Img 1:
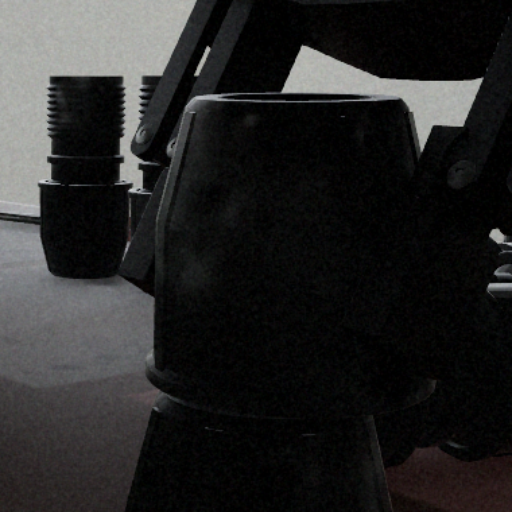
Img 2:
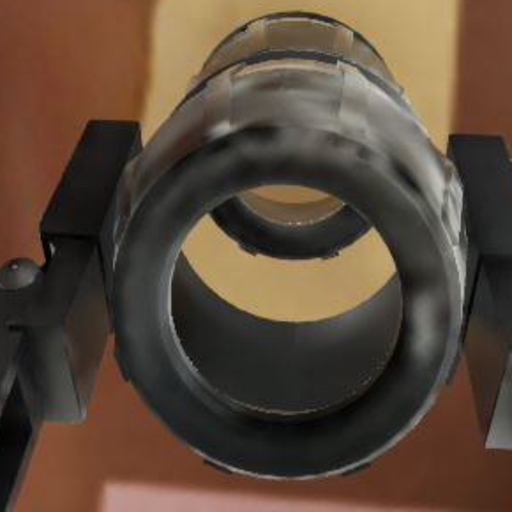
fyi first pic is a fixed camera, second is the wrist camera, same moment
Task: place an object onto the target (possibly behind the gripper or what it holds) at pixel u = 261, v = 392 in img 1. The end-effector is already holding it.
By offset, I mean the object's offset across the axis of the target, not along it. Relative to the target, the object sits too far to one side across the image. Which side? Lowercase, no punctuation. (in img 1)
right
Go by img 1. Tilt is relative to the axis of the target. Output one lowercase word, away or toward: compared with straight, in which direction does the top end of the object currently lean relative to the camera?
toward
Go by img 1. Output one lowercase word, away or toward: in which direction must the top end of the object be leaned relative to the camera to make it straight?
away
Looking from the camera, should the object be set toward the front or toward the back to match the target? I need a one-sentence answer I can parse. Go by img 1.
It should be set toward the front.
